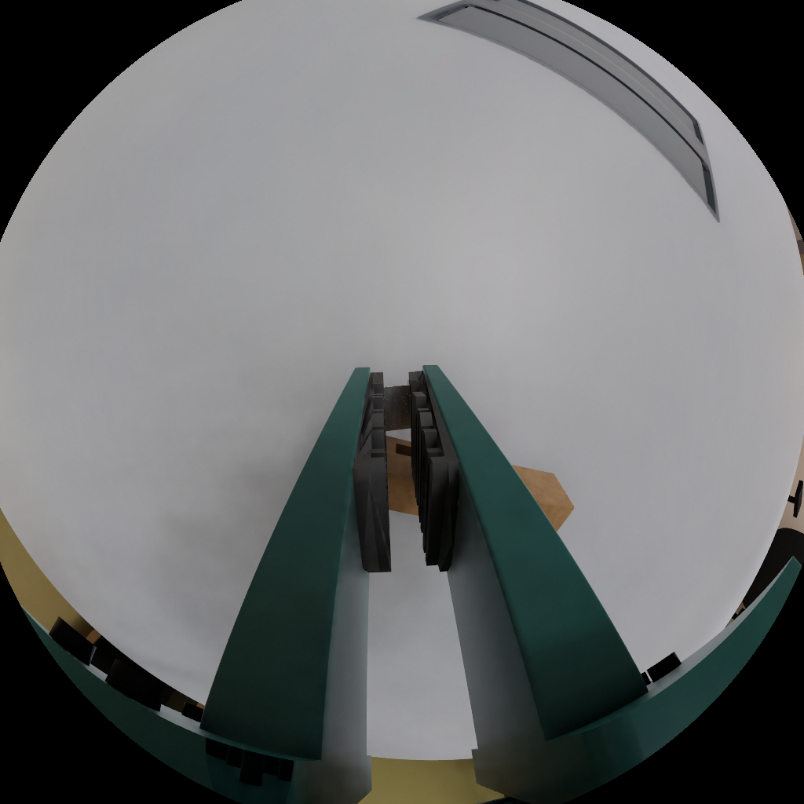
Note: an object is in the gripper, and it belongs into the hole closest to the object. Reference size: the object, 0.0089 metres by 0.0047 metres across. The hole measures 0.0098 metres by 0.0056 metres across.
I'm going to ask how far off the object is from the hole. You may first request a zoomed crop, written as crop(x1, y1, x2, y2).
crop(310, 380, 440, 510)
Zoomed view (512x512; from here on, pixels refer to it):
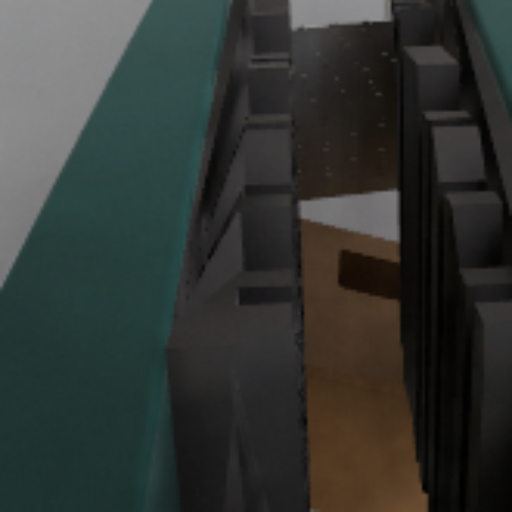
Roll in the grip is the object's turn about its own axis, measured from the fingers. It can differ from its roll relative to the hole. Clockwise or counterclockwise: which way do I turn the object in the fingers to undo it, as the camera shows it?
clockwise
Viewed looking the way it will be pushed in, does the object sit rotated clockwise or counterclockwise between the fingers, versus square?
counterclockwise
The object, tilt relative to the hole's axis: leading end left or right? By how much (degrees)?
16.3° right
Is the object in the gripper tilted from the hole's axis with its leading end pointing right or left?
Right
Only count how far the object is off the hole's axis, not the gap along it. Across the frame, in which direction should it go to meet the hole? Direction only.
right
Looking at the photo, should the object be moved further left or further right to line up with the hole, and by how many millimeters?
Further right, 7 mm
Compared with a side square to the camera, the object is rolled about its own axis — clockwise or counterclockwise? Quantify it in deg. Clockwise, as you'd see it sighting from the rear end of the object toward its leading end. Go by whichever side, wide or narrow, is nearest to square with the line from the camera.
9.5° counterclockwise
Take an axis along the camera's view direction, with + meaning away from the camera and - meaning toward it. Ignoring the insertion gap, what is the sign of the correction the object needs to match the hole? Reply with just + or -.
+
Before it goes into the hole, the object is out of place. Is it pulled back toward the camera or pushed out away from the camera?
Pulled back
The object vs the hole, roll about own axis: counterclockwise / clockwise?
Counterclockwise
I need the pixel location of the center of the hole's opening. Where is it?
[399, 281]
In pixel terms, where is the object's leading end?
[339, 180]
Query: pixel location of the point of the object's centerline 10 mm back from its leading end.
[335, 58]
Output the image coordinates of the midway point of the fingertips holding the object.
[346, 117]
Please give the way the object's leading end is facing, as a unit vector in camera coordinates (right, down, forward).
[0.02, 0.91, 0.42]
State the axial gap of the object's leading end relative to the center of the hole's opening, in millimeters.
8
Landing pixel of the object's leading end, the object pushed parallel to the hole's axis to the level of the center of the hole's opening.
[312, 265]
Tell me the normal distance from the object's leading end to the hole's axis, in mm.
7
